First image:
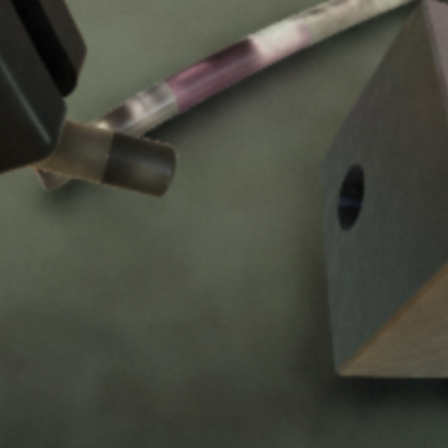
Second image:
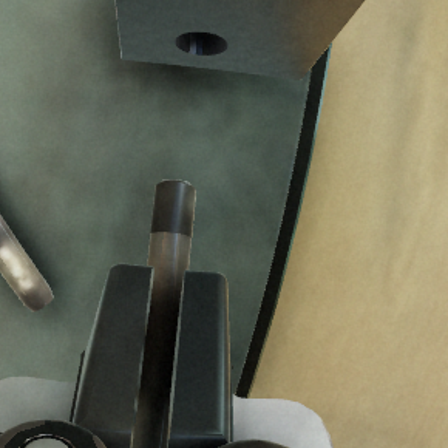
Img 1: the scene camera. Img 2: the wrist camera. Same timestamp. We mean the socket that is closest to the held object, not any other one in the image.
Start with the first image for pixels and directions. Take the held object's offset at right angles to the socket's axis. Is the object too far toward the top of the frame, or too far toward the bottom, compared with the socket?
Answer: Too far toward the bottom
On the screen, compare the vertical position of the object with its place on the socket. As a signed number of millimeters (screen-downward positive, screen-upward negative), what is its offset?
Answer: +0.9 mm
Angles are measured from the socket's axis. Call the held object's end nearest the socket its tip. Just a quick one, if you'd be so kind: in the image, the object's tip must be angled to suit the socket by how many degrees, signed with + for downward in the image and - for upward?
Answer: -5°
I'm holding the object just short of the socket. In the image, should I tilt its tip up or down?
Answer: Up
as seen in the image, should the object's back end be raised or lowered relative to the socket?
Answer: it should be lowered.
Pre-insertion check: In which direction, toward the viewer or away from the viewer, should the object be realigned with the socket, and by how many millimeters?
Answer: Toward the viewer, 4.9 mm
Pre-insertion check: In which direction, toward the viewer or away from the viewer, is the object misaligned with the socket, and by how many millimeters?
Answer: Away from the viewer, 4.9 mm
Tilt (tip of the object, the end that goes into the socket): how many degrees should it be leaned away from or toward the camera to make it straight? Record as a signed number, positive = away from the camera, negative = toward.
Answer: -6°
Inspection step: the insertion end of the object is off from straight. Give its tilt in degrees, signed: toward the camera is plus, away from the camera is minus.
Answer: -6°
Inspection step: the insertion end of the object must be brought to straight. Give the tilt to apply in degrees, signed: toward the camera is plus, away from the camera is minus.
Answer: 6°
